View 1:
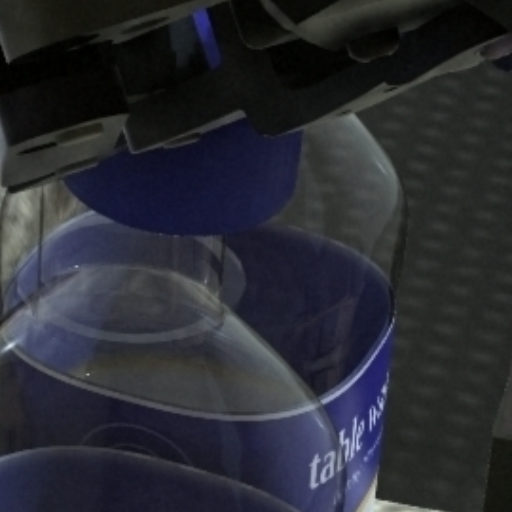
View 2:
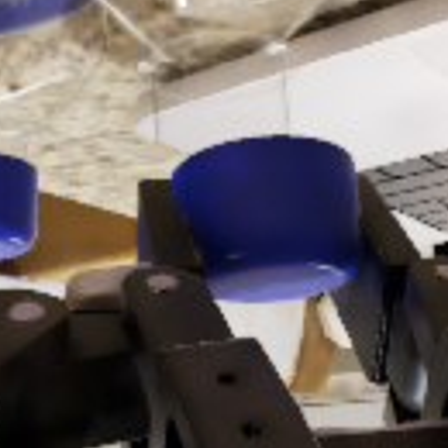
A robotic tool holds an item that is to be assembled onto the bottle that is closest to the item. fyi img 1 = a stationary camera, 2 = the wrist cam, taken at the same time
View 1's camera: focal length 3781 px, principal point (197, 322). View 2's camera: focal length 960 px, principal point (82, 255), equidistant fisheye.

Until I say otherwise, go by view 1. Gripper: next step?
Tilt the item's tail end 2.3 degrees left and 4.0 degrees to the far side, pivoting on its leading end. Move the item 5 mm left and 15 mm to the far side. Then push it straight on.
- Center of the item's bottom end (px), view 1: (176, 170)
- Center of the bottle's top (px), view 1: (135, 186)
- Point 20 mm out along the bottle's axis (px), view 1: (143, 55)
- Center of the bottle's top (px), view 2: (223, 138)
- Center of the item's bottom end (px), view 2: (263, 171)
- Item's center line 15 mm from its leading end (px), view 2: (270, 255)
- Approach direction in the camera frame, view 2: [-0.02, -0.98, 0.22]
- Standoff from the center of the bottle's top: 11 mm
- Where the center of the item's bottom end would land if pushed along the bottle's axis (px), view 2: (258, 109)
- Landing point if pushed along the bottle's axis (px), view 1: (171, 244)

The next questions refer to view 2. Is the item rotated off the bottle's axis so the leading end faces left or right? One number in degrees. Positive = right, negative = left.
-1.3

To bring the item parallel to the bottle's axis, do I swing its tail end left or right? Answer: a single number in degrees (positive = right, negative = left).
-1.3
